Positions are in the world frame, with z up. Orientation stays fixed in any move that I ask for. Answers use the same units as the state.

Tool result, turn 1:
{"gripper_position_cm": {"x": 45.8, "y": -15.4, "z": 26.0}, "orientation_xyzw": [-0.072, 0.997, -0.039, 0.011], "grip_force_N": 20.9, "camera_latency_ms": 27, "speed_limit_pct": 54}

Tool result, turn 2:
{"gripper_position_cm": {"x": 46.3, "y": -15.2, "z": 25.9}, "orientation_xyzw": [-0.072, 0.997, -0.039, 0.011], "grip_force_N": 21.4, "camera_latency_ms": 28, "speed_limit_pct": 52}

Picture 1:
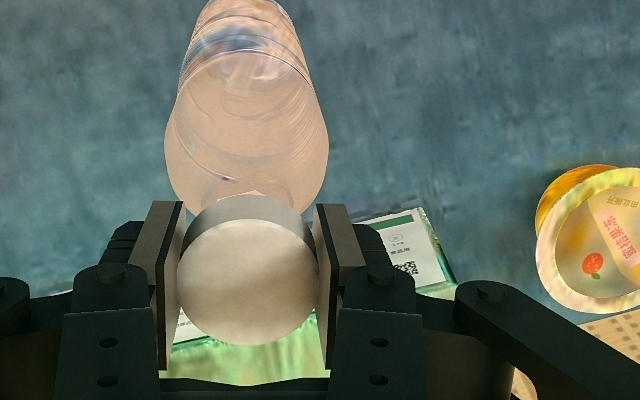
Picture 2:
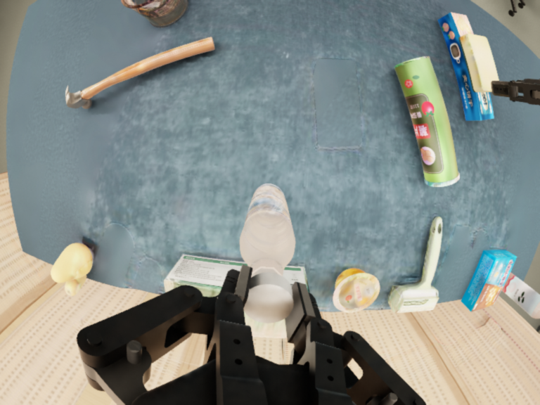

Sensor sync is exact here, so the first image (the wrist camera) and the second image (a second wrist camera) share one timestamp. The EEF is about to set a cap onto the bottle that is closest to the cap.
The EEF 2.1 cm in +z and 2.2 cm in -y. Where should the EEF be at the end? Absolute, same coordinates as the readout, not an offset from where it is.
{"x": 46.3, "y": -17.4, "z": 28.0}
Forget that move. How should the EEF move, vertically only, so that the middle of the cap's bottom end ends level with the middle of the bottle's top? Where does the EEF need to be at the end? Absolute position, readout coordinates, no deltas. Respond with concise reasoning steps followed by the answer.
Now at {"x": 46.3, "y": -15.2, "z": 25.9}
Move by {"x": 0.0, "y": 0.0, "z": -2.1}
x: 46.3 + 0.0 = 46.3
y: -15.2 + 0.0 = -15.2
z: 25.9 - 2.1 = 23.8
=> {"x": 46.3, "y": -15.2, "z": 23.8}
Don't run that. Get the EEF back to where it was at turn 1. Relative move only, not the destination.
{"x": -0.5, "y": -0.2, "z": 0.1}
